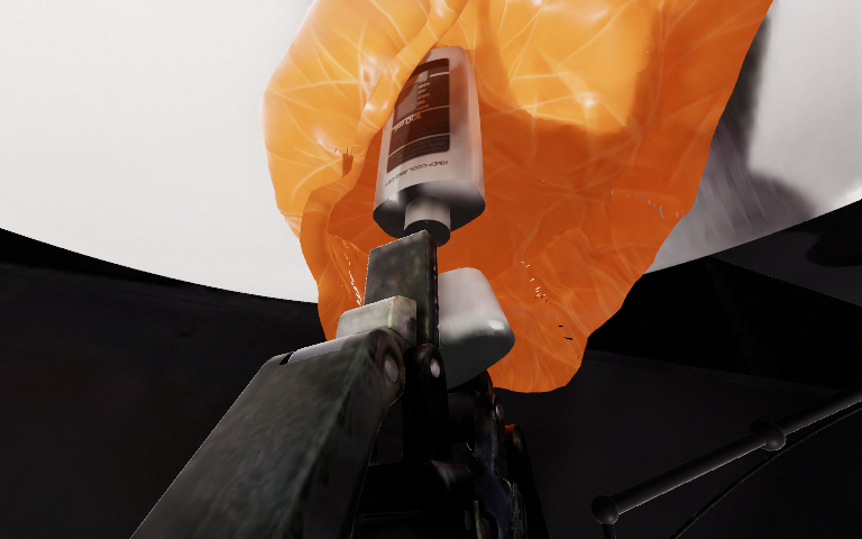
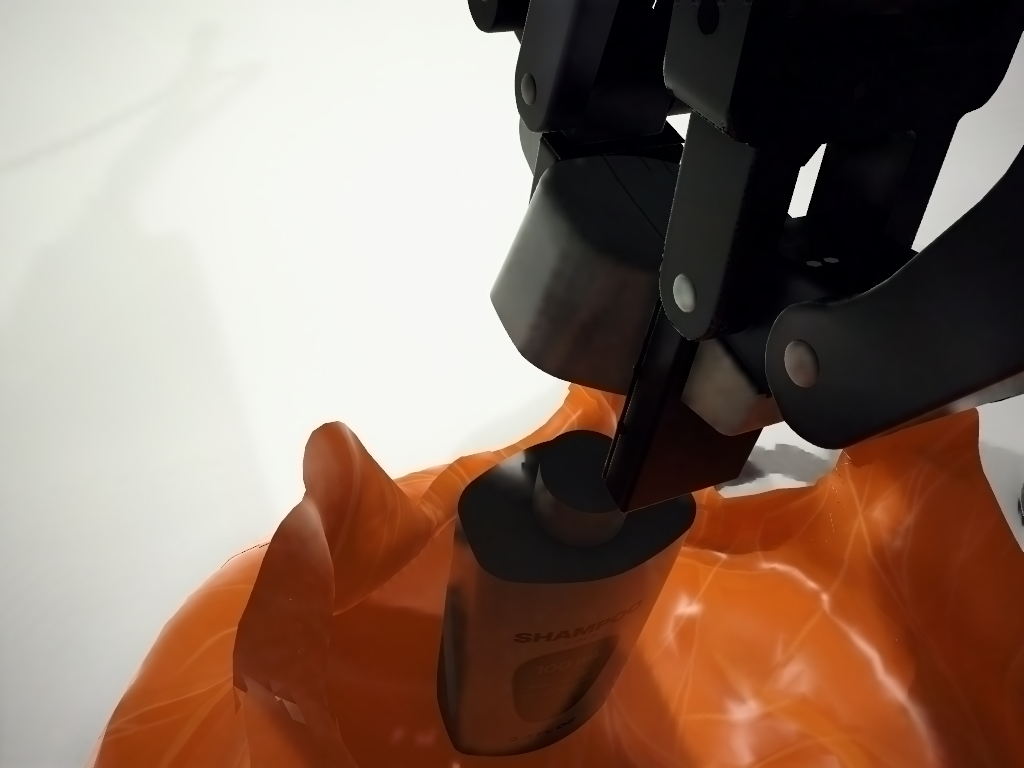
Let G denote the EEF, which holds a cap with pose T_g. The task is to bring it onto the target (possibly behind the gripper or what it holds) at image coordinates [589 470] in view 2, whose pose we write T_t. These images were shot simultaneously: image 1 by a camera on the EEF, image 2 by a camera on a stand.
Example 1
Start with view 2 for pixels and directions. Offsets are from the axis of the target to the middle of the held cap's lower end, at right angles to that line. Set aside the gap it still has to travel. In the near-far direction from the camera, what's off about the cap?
It's too far from the camera.
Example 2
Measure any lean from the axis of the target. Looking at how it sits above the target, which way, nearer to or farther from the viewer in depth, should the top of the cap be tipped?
Toward the viewer
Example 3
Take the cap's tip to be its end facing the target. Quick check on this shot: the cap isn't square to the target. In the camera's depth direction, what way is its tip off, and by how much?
Toward the camera, 13.1°
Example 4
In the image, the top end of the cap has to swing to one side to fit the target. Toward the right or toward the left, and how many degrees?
Toward the left, 12.1°
